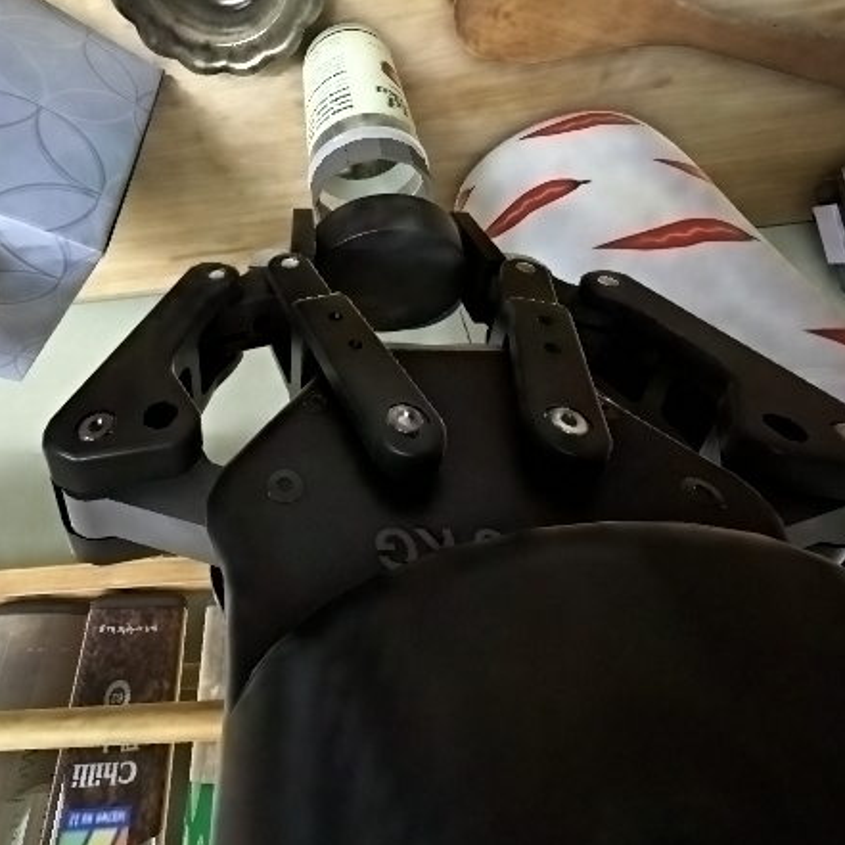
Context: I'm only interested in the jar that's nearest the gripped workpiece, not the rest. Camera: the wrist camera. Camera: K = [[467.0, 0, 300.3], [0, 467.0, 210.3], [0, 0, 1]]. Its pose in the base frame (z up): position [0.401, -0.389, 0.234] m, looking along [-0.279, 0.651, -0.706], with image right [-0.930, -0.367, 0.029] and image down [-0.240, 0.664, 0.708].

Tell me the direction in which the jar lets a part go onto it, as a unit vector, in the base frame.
[0.00, 0.00, -1.00]
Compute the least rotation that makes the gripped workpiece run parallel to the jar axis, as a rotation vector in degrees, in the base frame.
[-3, -3, 0]
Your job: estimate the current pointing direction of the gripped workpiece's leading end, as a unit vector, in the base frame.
[-0.05, 0.05, -1.00]
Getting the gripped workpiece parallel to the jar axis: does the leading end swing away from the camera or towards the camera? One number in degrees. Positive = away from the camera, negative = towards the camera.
-4
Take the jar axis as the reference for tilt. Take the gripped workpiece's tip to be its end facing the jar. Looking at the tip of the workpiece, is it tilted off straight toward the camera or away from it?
Away
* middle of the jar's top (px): [372, 203]
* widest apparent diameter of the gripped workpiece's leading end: 153 px
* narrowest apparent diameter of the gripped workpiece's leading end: 105 px
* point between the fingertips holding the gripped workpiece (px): [375, 231]
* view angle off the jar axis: 45°
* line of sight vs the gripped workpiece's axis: 47°
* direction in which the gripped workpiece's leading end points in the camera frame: [0.00, -0.66, 0.75]
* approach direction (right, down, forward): [-0.03, -0.71, 0.71]
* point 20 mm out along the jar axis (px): [380, 243]
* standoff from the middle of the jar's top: 23.5 mm
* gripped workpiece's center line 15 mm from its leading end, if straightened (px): [388, 287]
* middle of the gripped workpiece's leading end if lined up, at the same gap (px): [382, 251]
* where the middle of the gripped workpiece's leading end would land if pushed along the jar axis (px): [372, 203]
